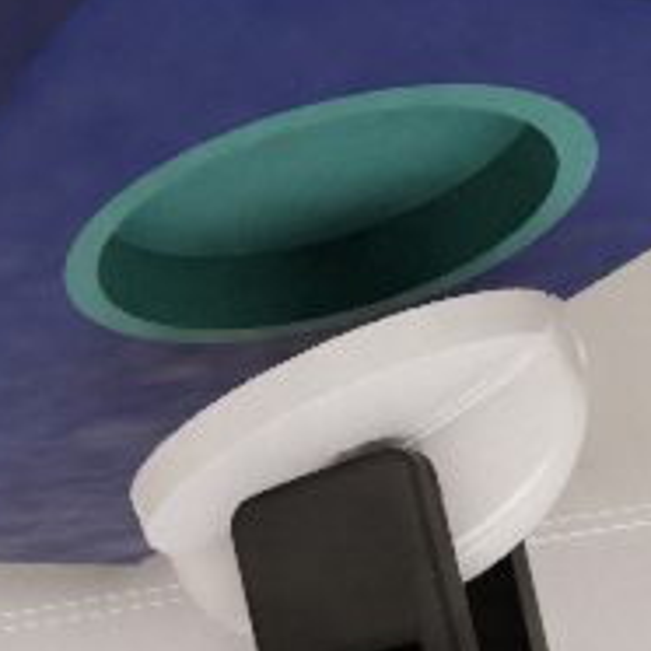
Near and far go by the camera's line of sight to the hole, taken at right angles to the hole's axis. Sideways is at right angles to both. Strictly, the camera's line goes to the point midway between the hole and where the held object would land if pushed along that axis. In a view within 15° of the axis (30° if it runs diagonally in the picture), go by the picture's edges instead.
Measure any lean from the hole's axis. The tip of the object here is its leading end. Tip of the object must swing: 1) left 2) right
2
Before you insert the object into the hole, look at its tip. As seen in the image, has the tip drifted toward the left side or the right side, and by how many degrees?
The left side, 13 degrees
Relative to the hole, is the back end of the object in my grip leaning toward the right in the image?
Yes
